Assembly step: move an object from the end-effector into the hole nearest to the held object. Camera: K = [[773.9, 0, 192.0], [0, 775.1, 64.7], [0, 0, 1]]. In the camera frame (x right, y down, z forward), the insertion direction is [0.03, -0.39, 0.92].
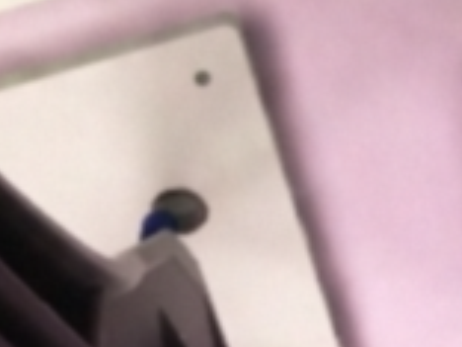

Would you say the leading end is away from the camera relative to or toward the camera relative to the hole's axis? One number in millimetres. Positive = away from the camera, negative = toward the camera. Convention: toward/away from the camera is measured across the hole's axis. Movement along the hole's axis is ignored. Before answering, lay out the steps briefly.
Leading end at (160, 225), hole at (179, 212)
Gap along the axis ≈ 1.8 mm
Pushed straight in, it lands at (160, 220)
Its miss has a component of 10.3 px away from the camera
Scale that way ≈ 3.77 px/mm
Offset = 10.3 / 3.77 = 2.7 mm
Answer: +2.7
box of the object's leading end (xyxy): [142, 209, 178, 240]
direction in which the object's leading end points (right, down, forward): [0.05, -0.34, 0.94]
